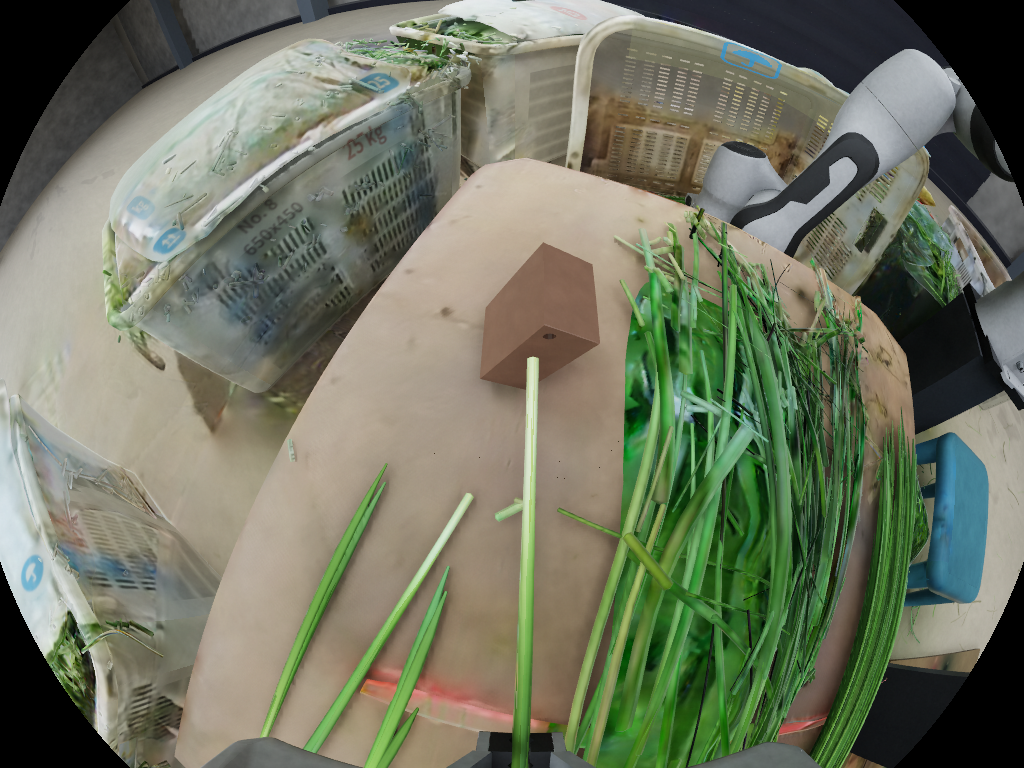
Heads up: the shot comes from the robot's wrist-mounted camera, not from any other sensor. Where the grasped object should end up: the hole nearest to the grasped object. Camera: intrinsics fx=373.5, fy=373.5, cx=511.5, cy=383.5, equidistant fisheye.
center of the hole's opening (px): (549, 336)
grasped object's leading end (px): (533, 356)
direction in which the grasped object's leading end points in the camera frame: [0.03, -0.96, 0.27]
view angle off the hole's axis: 60°
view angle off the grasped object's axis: 70°
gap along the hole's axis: 10.0 mm
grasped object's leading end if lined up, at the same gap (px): (549, 357)
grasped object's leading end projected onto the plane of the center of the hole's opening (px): (533, 335)
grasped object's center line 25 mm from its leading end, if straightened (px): (532, 413)

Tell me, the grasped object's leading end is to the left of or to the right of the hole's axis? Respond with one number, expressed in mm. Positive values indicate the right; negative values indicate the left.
-6.9

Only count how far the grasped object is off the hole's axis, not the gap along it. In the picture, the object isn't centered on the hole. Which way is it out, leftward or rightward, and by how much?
Leftward, 6.9 mm

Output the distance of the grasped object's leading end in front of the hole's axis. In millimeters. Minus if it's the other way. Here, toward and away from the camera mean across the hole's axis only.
+0.5

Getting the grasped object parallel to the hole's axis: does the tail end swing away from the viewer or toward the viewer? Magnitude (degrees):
7° toward

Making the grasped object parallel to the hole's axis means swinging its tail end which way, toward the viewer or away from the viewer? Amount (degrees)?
7° toward
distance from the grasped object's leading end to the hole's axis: 7.0 mm
